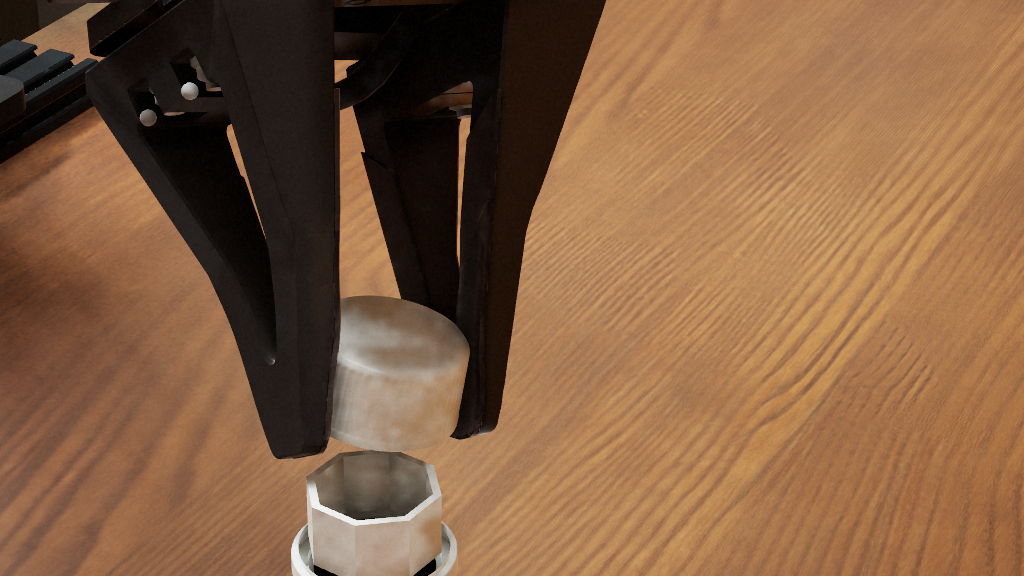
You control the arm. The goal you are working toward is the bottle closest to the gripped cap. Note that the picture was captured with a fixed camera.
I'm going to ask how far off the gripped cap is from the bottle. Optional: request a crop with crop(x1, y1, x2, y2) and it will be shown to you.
crop(200, 236, 540, 576)
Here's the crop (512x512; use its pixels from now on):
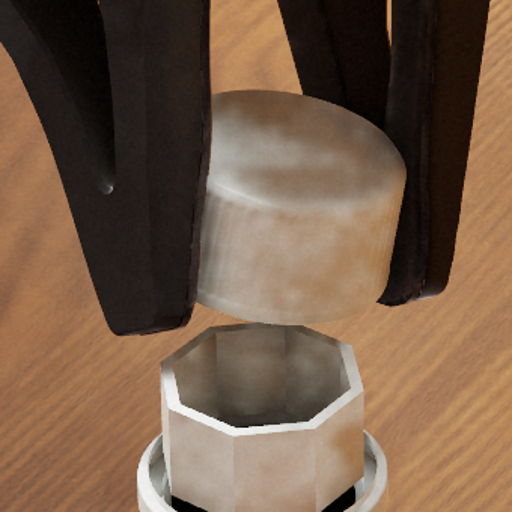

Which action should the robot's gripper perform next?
Swing the gripped cap's rear end 10° left, pivoting on its leading end. Move the gripped cap 0.7 mm left and 15.8 mm toward the camera. Then push it straight on.

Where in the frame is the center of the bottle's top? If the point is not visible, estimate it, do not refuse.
(261, 376)

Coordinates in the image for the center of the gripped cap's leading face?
(265, 258)

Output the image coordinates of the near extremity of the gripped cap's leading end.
(267, 324)

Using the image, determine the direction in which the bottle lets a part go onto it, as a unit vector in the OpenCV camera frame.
[-0.01, 0.87, 0.49]

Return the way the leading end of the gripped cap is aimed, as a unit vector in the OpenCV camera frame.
[-0.19, 0.87, 0.46]

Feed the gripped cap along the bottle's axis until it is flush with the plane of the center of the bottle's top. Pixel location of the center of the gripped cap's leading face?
(266, 301)

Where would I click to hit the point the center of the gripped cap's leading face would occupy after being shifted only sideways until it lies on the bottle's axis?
(260, 331)
